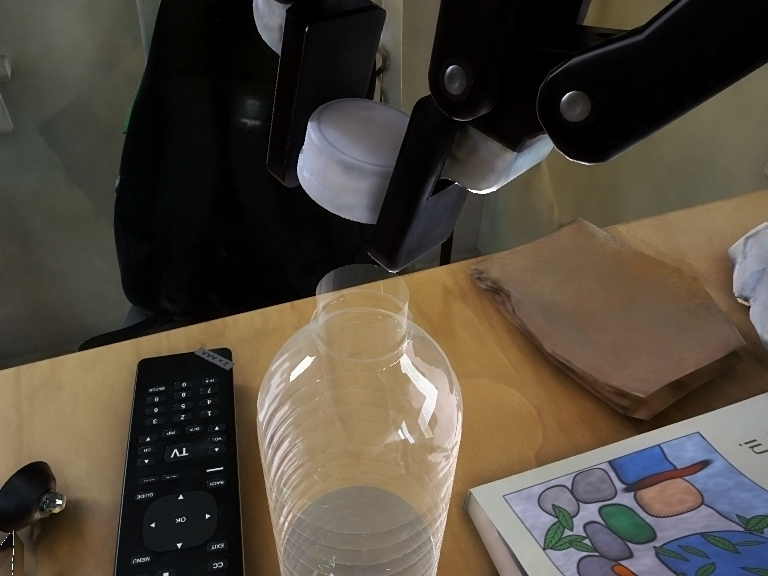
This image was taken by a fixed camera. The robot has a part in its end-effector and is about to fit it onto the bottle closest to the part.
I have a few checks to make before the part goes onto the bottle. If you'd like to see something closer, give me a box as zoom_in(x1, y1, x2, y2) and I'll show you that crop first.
zoom_in(140, 50, 540, 450)
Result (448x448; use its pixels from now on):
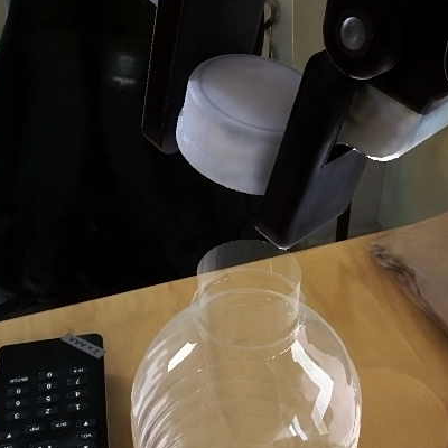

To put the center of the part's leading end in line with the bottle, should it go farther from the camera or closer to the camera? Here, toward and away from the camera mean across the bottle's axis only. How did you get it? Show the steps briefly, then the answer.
Bottom at [249, 146], bottle at [249, 302]
Gap along the axis ≈ 44.2 mm
Pushed straight on, it lands at [248, 312]
Its miss has a component of 10.0 px closer to the camera
Scale that way ≈ 2.96 px/mm
Offset = 10.0 / 2.96 = 3.4 mm
Answer: farther

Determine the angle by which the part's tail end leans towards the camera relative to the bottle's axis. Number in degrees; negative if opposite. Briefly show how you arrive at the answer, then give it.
Bottom at [249, 146]
10 mm back along its center line: [262, 102]
If it were straight, that would be at [250, 98]
The difference has a component of 2.5 px closer to the camera
At about 2.55 px/mm, that's 2.5 / 2.55 = 1.0 mm
Its tail end leans asin(1.0 / 10) = 6° that way, so its bottom points farther from the camera
Answer: 6

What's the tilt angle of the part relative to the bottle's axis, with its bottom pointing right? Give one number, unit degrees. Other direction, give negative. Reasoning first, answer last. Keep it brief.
Bottom at [249, 146]
10 mm back along its center line: [262, 102]
If it were straight, that would be at [250, 98]
The difference has a component of 11.7 px right
At about 5.53 px/mm, that's 11.7 / 5.53 = 2.1 mm
Its tail end leans asin(2.1 / 10) = 12° that way, so its bottom points left
Answer: -12
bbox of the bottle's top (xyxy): [190, 265, 307, 345]
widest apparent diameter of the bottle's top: 117 px
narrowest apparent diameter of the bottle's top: 80 px
